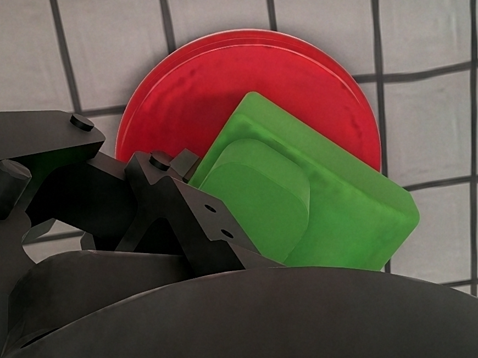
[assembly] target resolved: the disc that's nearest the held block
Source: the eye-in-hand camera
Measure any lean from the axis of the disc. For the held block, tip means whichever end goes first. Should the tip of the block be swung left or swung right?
It should be swung left.
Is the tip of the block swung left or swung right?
It's swung right.
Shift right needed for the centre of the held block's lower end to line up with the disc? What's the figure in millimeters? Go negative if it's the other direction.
-7.8
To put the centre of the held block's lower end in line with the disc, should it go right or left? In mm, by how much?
Left, 7.8 mm
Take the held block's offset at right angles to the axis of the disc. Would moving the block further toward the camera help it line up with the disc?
Yes
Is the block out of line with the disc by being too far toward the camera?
No
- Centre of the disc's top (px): (250, 169)
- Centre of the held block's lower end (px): (279, 217)
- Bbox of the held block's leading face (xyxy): [153, 87, 414, 331]
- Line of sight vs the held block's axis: 24°
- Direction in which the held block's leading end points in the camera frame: [0.08, -0.28, 0.96]
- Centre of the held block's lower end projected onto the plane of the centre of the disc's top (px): (276, 202)
